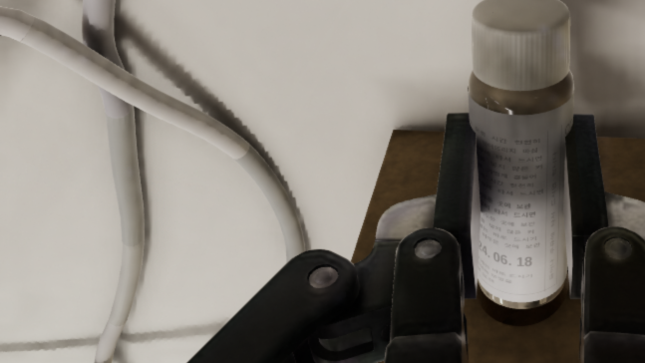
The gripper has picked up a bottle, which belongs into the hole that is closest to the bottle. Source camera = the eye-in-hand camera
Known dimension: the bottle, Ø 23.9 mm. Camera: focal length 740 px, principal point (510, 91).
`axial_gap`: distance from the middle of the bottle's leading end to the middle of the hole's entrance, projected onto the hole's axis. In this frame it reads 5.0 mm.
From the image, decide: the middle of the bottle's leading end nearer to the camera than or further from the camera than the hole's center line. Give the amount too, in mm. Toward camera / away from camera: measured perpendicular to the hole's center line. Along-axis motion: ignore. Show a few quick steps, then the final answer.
Leading end at (521, 278), hole at (521, 282)
Gap along the axis ≈ 5.0 mm
Pushed straight in, it lands at (523, 288)
Its miss has a component of 6.3 px nearer to the camera
Scale that way ≈ 3.3 px/mm
Offset = 6.3 / 3.3 = 1.9 mm
=> 1.9 mm nearer

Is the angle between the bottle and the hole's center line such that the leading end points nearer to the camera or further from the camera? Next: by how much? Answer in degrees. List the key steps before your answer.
If it were straight, the bottle would be seen about 30° from end-on
It's seen about 45° from end-on
Its back end leans 45 - 30 = 15° further from the camera, so its leading end points nearer to the camera
=> 15° nearer

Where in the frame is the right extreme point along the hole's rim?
(567, 273)

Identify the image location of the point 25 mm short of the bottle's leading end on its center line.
(521, 205)

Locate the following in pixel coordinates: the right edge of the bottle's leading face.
(564, 274)

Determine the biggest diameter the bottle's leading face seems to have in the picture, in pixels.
88

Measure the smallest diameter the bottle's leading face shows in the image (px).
64

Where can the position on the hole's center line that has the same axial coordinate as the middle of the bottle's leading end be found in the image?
(519, 272)
